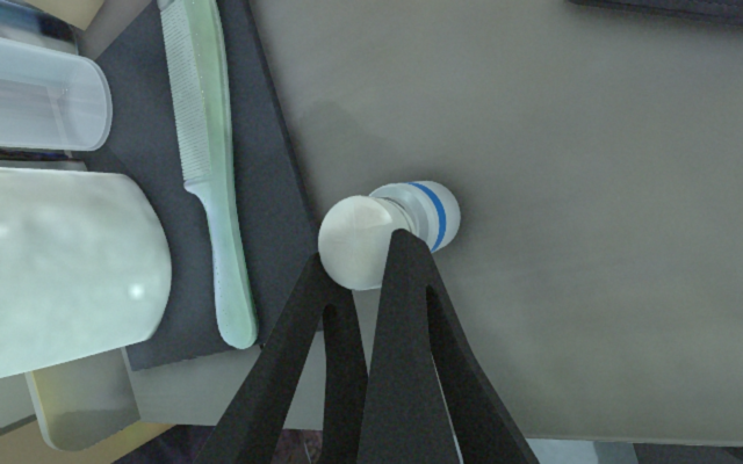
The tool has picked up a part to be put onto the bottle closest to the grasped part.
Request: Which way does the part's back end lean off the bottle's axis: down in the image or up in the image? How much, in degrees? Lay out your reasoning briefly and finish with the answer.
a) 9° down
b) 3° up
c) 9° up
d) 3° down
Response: Leading end at (375, 243)
10 mm back along its center line: (358, 242)
If it were straight, that would be at (358, 248)
The difference has a component of 5.6 px up in the image
At about 3.5 px/mm, that's 5.6 / 3.5 = 1.6 mm
Its back end leans asin(1.6 / 10) = 9° that way, so its leading end points down in the image
Final answer: c
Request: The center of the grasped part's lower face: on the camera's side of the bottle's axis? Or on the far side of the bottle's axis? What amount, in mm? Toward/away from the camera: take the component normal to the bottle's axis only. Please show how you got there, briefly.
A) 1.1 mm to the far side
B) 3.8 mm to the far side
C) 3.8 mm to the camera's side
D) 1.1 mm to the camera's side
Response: Leading end at (375, 243), bottle at (382, 228)
Gap along the axis ≈ 8.6 mm
Pushed straight on, it lands at (388, 238)
Its miss has a component of 3.0 px towards the camera
Scale that way ≈ 2.65 px/mm
Offset = 3.0 / 2.65 = 1.1 mm
Final answer: D
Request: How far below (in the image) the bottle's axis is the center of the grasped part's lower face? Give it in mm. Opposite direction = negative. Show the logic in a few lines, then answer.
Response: Leading end at (375, 243), bottle at (382, 228)
Gap along the axis ≈ 8.6 mm
Pushed straight on, it lands at (388, 238)
Its miss has a component of 11.2 px down in the image
Scale that way ≈ 3.05 px/mm
Offset = 11.2 / 3.05 = 3.7 mm
Final answer: +3.7
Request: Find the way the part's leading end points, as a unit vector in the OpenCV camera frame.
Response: [0.50, 0.03, 0.87]
